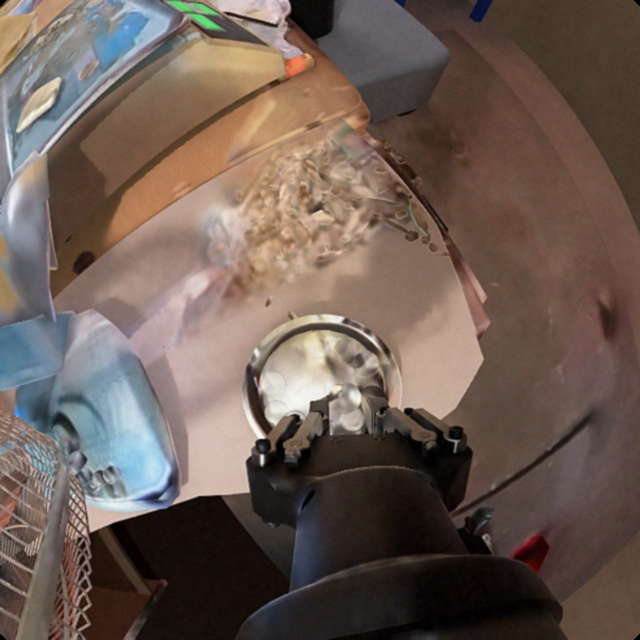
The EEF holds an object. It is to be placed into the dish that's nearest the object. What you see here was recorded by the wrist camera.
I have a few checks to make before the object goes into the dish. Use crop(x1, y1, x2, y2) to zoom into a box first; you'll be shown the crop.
crop(150, 180, 480, 510)
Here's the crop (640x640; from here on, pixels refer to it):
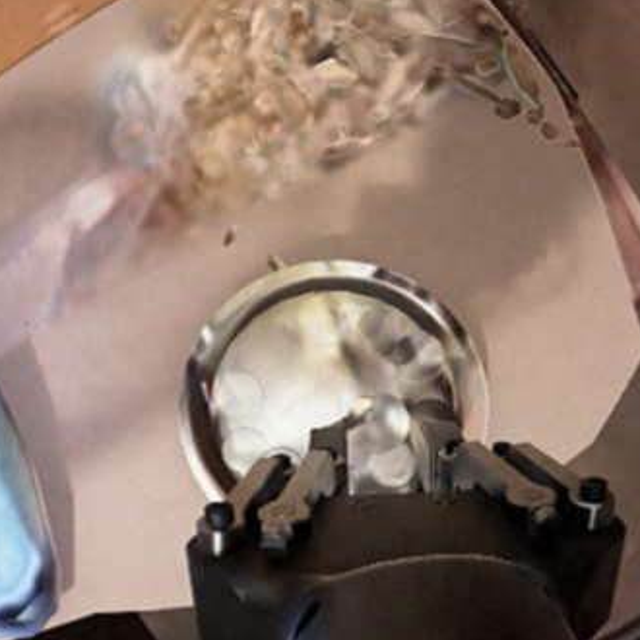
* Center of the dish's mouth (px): (333, 418)
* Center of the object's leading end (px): (377, 423)
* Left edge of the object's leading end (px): (344, 423)
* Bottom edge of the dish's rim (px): (333, 549)
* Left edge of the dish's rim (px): (188, 416)
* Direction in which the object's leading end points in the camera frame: [0.00, -0.06, 1.00]
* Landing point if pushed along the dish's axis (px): (368, 395)
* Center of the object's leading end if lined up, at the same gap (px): (334, 450)

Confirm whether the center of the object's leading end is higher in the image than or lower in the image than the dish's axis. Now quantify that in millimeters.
Higher, 11 mm

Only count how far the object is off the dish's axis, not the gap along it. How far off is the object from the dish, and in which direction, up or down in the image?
11 mm up

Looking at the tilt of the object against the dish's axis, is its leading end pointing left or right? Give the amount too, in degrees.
Hard to tell from this view: probably between 16° left and 18° right. A closer look or another angle would help.

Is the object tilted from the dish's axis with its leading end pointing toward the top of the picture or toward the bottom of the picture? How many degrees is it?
Hard to tell from this view: somewhere between 29° up and 6° down. A closer look or another angle would help.
